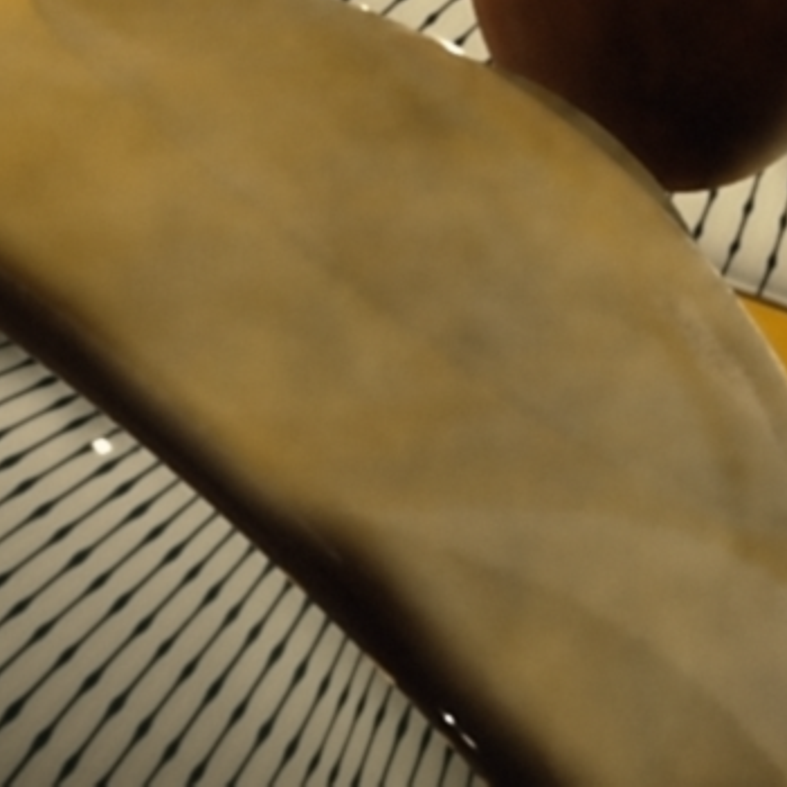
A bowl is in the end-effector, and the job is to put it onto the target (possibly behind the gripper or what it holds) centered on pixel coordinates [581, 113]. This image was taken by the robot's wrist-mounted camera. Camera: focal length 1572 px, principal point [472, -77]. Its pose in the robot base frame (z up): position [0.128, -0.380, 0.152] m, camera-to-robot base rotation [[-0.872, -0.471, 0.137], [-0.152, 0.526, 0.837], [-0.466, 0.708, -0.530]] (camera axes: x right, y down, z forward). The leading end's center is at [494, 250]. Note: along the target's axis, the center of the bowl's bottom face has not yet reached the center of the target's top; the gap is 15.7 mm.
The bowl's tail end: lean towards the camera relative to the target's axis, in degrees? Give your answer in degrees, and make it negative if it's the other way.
+16

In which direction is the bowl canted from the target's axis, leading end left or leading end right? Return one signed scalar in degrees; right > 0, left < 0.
+5

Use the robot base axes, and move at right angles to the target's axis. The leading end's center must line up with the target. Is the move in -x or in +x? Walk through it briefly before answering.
Move right ≈ 0.9 mm, along [-1.00, 0.03, 0.00]
Move away from the camera ≈ -3.5 mm, along [0.03, 1.00, 0.00]
x: 0.9 × -1.0 + -3.5 × 0.03 = -1.0 mm
=> -x

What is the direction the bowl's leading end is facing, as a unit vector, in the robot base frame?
[-0.08, 0.28, -0.96]

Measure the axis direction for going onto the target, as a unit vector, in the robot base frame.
[0.00, 0.00, -1.00]

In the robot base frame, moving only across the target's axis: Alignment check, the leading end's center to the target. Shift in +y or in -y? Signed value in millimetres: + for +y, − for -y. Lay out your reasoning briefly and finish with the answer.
Move right ≈ 0.9 mm, along [-1.00, 0.03, 0.00]
Move away from the camera ≈ -3.5 mm, along [0.03, 1.00, 0.00]
y: 0.9 × 0.03 + -3.5 × 1.0 = -3.5 mm
=> -3.5
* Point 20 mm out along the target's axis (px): [489, 280]
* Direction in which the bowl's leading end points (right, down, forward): [0.47, -0.49, 0.73]
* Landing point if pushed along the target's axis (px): [565, 123]
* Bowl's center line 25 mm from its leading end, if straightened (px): [364, 483]
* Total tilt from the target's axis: 17°
